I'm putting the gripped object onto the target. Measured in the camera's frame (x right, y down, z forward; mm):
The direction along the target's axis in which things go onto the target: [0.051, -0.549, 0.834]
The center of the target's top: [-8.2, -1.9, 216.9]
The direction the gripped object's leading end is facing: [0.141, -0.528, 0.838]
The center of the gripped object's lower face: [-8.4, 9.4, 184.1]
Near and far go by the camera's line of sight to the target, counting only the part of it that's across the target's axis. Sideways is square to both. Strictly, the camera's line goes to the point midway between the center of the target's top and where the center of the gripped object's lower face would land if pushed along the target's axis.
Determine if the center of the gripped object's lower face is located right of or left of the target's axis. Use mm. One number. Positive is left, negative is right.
0
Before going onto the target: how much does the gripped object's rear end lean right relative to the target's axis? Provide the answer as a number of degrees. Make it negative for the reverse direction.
-5
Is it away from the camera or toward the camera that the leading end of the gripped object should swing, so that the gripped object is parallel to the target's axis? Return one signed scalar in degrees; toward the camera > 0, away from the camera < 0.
0
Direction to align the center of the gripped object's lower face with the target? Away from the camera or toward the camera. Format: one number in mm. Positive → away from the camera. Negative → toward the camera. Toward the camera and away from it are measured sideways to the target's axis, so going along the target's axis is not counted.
9
